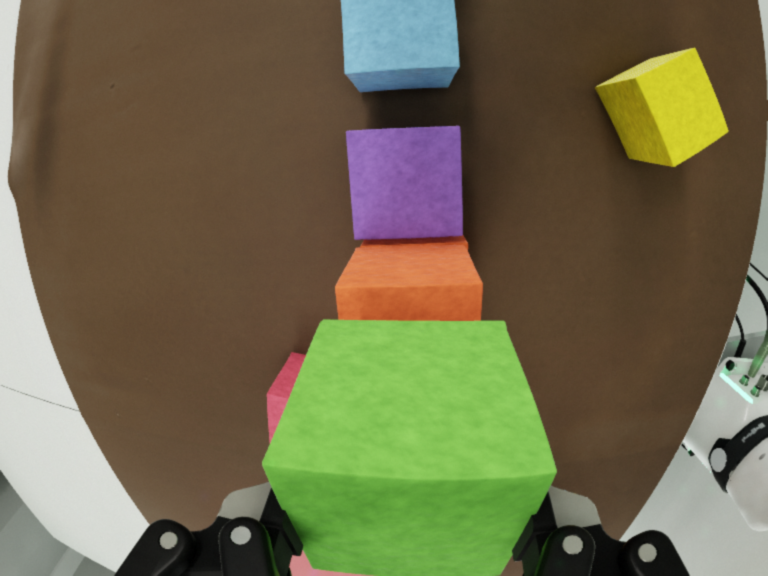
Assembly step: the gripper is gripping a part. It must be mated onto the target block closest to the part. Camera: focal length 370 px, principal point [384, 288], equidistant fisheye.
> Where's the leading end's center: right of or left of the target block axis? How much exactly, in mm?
Right, 1.1 mm
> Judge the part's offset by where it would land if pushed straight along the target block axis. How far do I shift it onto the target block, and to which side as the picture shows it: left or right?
1.1 mm to the left
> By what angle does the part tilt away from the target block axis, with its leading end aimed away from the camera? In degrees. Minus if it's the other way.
-4
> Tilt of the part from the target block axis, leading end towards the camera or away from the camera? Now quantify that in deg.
Towards, 4°
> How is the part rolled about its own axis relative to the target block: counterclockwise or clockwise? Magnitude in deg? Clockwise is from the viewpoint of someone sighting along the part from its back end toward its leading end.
Clockwise, 1°
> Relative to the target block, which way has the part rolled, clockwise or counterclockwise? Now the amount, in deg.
Clockwise, 1°
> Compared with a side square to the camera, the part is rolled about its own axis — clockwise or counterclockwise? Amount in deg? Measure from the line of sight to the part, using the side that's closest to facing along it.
Counterclockwise, 1°
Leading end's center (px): [412, 390]
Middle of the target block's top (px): [410, 350]
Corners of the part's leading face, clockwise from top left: [322, 318], [505, 319], [483, 442], [340, 440]
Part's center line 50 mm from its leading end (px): [408, 505]
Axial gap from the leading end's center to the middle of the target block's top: 29.1 mm
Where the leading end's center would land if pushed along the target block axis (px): [412, 350]
